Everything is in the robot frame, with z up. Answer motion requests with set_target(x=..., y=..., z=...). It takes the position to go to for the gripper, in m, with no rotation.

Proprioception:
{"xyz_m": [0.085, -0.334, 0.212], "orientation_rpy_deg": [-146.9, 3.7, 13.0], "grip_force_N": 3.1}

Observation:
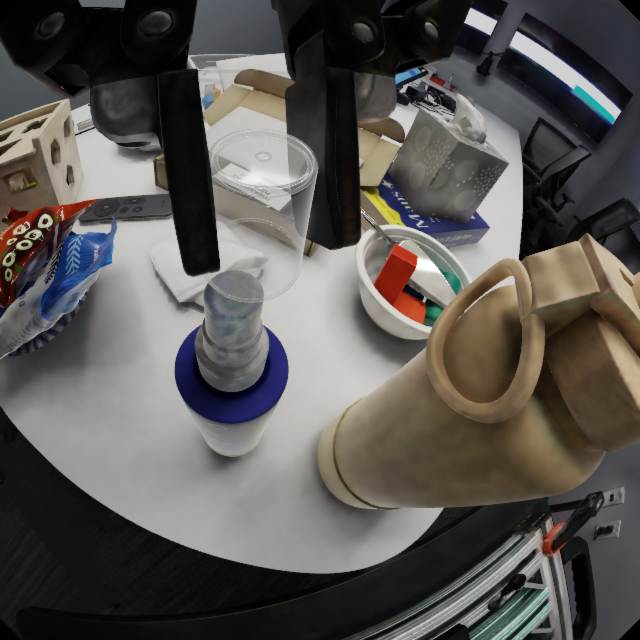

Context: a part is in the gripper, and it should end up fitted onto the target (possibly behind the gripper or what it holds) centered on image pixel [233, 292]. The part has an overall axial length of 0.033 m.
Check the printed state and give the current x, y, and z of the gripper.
[0.085, -0.334, 0.212]
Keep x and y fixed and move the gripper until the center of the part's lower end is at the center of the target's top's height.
set_target(x=0.085, y=-0.334, z=0.202)
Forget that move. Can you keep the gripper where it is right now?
set_target(x=0.085, y=-0.334, z=0.212)
